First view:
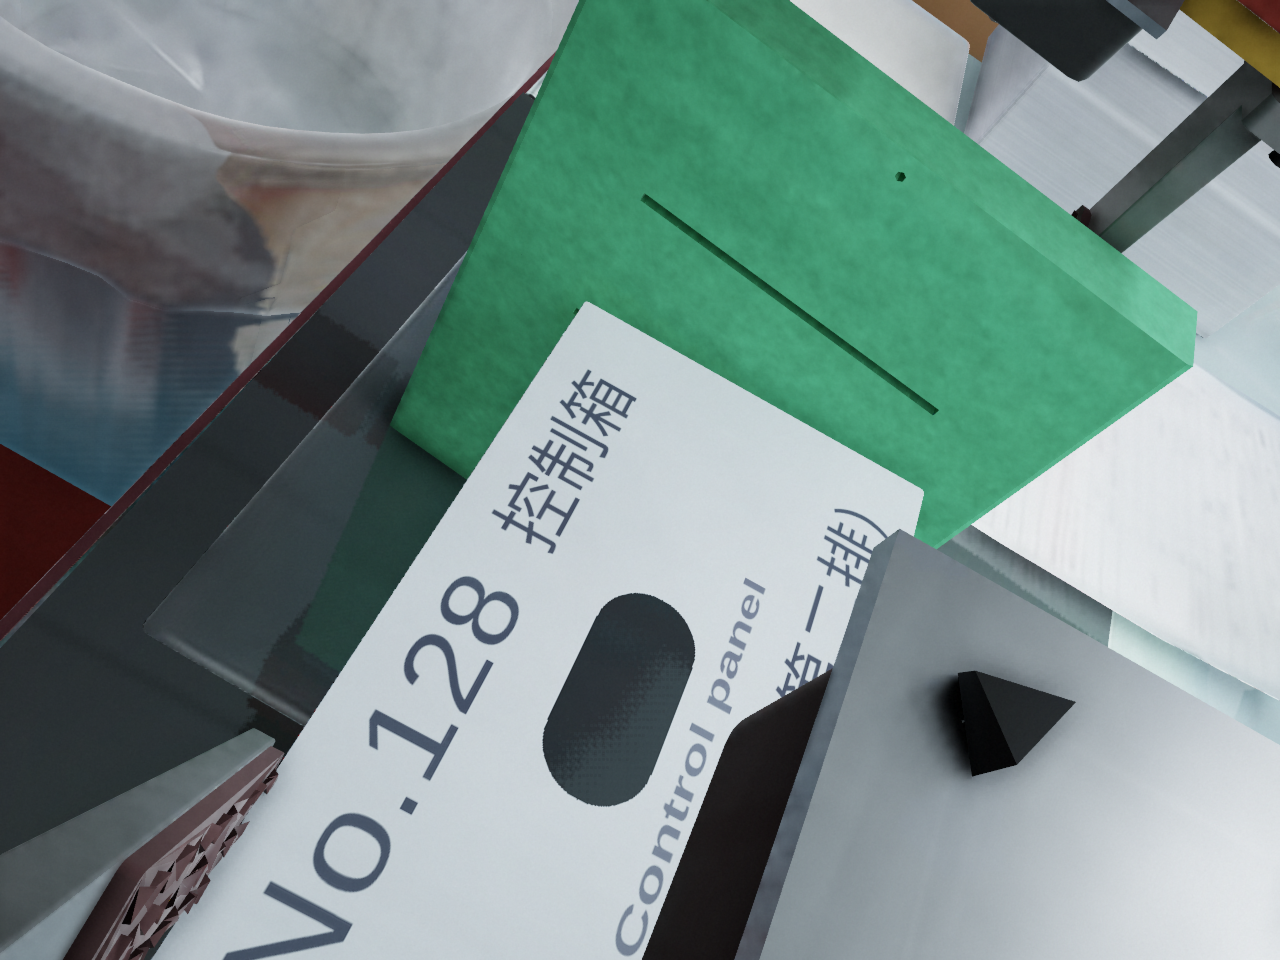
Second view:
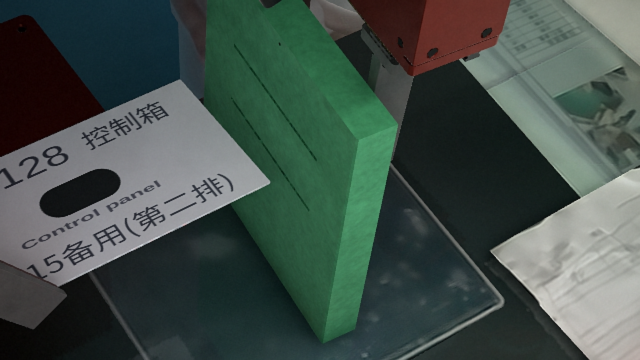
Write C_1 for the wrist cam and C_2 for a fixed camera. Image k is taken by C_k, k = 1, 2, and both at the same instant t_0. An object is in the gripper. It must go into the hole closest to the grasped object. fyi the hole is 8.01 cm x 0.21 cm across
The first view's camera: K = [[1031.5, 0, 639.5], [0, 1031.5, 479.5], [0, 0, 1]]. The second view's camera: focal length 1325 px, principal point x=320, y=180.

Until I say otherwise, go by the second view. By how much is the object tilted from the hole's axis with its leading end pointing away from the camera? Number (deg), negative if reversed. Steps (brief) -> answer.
If it were straight, the object would be seen about 71° from end-on
It's seen about 69° from end-on
Its tail end leans 71 - 69 = 2° towards the camera, so its leading end points away from the camera
Answer: 2
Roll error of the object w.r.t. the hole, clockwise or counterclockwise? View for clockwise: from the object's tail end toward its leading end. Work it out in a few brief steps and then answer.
Across its leading end, its midline runs from x=181, y=79 to x=270, y=182
Matched to the hole, that would run from x=180, y=74 to x=270, y=187
So it's rolled about 5° counterclockwise
Answer: Counterclockwise
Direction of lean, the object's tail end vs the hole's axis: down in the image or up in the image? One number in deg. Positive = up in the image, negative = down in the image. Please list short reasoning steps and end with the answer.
Leading end at x=224, y=129
50 mm back along its center line: x=129, y=172
If it were straight, that would be at x=125, y=166
The difference has a component of 7.2 px down in the image
At about 2.23 px/mm, that's 7.2 / 2.23 = 3.2 mm
Its tail end leans asin(3.2 / 50) = 4° that way, so its leading end points up in the image
Answer: -4
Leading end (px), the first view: x=756, y=396
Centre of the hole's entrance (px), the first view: x=791, y=306
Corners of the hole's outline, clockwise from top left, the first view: x=644, y=192, x=939, y=410, x=933, y=415, x=640, y=200
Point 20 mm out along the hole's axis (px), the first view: x=761, y=357
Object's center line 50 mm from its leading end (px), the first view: x=676, y=581
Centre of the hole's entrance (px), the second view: x=274, y=100
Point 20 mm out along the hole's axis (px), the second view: x=236, y=114
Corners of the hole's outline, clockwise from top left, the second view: x=234, y=43, x=316, y=158, x=316, y=161, x=234, y=46
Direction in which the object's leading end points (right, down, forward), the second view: [0.82, -0.41, 0.40]
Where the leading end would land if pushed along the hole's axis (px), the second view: x=277, y=109
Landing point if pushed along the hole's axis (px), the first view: x=797, y=322
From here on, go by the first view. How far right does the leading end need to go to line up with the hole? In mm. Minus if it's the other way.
-3.0
